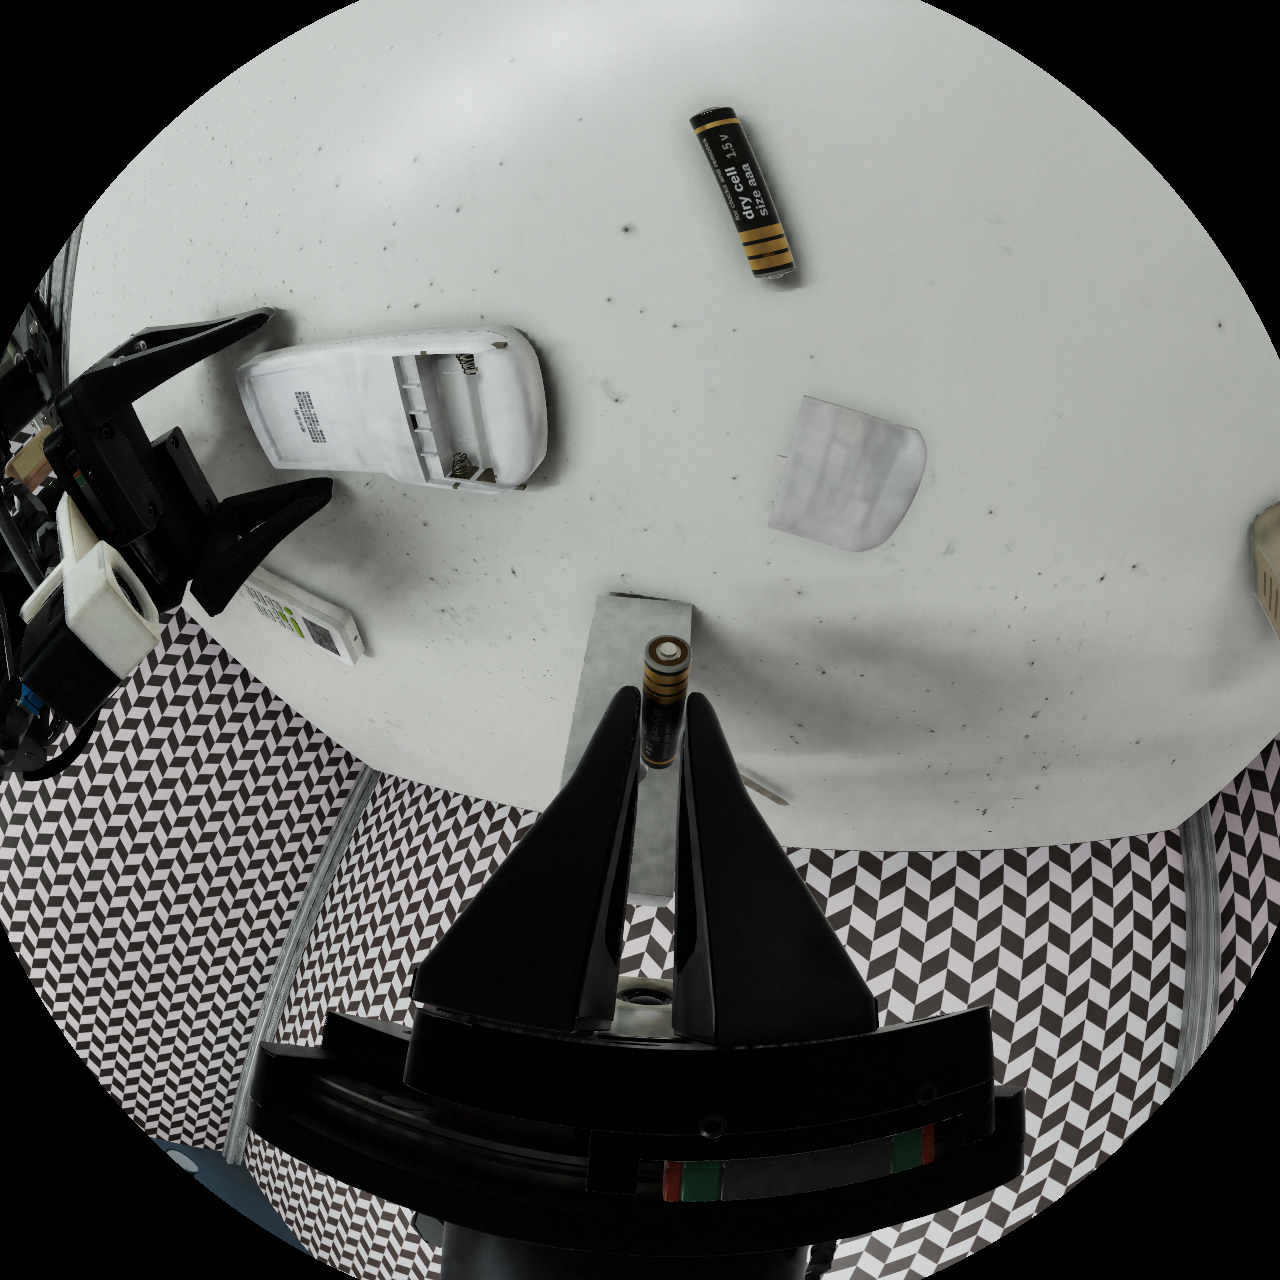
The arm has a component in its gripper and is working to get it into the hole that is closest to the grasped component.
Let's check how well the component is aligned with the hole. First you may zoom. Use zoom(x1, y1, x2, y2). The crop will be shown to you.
zoom(560, 650, 750, 840)
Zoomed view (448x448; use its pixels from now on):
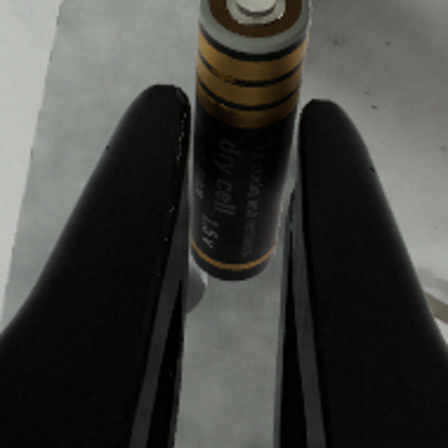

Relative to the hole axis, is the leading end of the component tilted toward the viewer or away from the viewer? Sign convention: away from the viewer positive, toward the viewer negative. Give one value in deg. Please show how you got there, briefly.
Leading end at [232, 249]
30 mm back along its center line: [247, 91]
If it were straight, that would be at [248, 125]
The difference has a component of 36.1 px away from the viewer
At about 9.02 px/mm, that's 36.1 / 9.02 = 4.0 mm
Its back end leans asin(4.0 / 30) = 8° that way, so its leading end points toward the viewer
So: -8

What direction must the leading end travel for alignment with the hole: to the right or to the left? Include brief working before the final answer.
Leading end at [232, 249], hole at [161, 278]
Gap along the axis ≈ 18.3 mm
Pushed straight in, it lands at [224, 302]
Its miss has a component of 65.2 px to the right
Scale that way ≈ 7.56 px/mm
Offset = 65.2 / 7.56 = 8.6 mm
So: left

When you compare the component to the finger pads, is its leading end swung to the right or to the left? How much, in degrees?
left, 2 deg

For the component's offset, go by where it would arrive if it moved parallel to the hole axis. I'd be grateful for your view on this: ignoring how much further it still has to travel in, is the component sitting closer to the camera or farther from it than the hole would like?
closer

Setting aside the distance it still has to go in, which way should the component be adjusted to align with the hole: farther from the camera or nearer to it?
Farther

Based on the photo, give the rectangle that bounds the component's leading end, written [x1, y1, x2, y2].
[189, 213, 274, 286]

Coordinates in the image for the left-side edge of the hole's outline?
[115, 275]

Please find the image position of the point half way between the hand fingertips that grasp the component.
[244, 135]

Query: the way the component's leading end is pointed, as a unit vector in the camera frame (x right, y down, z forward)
[-0.02, 0.70, 0.71]

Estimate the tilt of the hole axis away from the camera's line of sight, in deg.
21 deg

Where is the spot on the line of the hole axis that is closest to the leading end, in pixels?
[160, 222]
